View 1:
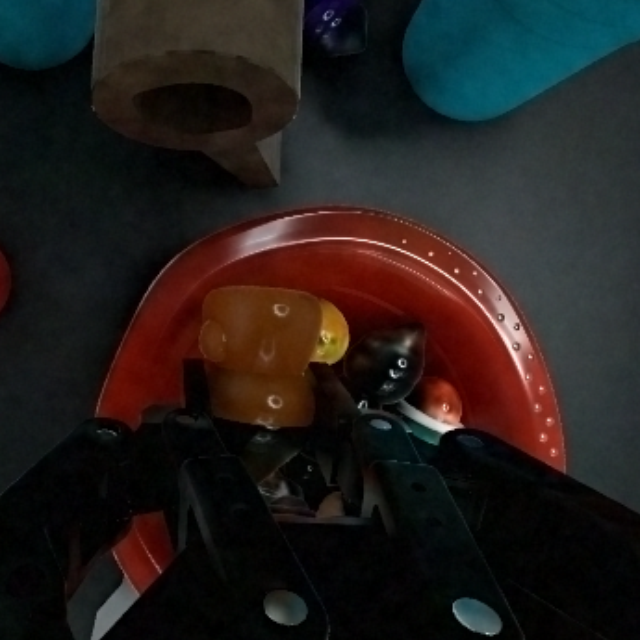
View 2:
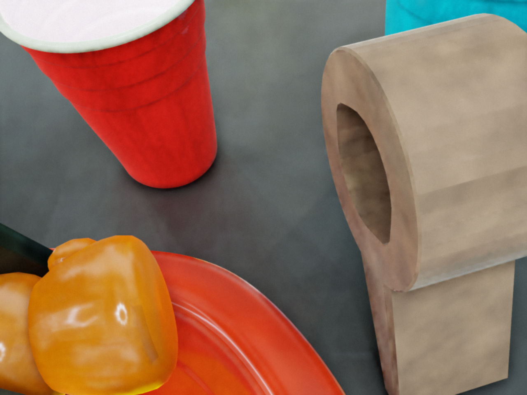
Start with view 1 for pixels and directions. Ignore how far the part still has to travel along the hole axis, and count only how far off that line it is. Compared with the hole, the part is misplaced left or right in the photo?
Right
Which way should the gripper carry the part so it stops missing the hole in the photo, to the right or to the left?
It should carry it to the left.
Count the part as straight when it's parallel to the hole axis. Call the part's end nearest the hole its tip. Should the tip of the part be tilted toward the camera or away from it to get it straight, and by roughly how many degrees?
Away from the camera, 2°
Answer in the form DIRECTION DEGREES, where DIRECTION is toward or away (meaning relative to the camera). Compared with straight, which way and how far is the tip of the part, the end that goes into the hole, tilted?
toward 2
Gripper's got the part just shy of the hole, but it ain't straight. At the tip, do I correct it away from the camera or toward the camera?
Away
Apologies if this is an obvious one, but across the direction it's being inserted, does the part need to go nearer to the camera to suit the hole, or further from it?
further
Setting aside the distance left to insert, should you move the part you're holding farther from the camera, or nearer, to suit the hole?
Farther
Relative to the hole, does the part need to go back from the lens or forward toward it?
Back from the lens, 1.1 mm.
